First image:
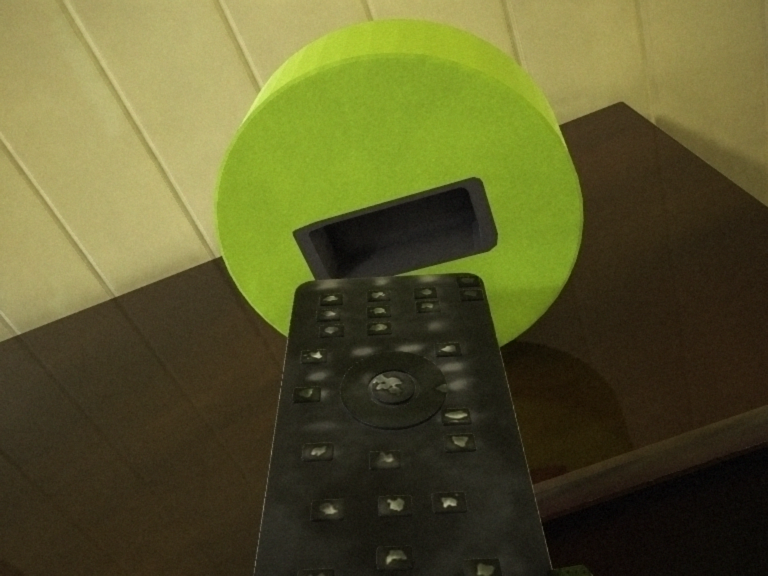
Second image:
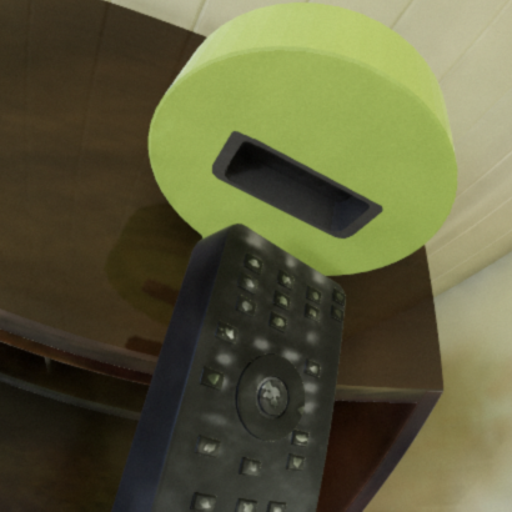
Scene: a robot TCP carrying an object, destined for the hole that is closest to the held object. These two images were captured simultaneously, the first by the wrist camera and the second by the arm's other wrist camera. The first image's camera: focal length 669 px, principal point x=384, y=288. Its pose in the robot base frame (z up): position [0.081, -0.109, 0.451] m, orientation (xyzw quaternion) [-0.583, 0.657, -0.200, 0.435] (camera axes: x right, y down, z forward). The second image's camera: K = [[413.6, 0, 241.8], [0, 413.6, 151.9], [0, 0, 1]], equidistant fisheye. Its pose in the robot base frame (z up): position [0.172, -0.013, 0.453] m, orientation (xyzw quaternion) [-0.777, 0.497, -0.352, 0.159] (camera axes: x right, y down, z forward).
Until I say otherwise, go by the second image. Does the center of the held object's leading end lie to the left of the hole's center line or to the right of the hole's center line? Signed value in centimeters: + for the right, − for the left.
-0.12

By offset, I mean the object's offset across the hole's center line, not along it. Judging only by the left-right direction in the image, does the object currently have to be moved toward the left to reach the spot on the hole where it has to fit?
No

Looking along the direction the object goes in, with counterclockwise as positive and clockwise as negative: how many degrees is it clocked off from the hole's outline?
-17°

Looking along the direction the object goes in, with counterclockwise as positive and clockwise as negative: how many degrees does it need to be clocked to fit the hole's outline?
17°

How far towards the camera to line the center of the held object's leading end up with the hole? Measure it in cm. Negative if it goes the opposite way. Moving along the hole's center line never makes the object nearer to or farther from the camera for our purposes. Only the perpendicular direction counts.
0.10

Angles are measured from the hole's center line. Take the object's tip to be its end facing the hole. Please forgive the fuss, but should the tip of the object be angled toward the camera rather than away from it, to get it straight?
No

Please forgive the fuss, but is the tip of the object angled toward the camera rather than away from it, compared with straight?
Yes

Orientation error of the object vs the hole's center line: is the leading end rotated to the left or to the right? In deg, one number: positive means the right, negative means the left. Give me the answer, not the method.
-3

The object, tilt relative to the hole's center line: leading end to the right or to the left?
Left
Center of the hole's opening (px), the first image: x=395, y=238
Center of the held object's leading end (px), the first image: x=389, y=302
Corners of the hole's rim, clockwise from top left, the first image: x=306, y=230, x=466, y=185, x=485, y=246, x=333, y=285
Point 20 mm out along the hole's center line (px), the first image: x=393, y=269
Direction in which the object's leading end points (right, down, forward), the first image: [-0.02, -0.60, 0.80]
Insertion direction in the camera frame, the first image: [0.06, -0.59, 0.80]
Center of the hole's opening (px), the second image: x=295, y=191
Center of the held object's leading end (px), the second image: x=274, y=264
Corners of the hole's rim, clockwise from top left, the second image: x=244, y=138, x=372, y=205, x=337, y=234, x=220, y=176
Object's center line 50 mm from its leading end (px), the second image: x=247, y=398
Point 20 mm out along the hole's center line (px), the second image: x=286, y=228
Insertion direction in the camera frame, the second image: [0.26, -0.66, 0.71]
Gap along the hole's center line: 3.64 cm
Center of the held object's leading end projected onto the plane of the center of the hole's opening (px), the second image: x=292, y=192
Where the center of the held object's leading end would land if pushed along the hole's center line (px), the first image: x=395, y=242
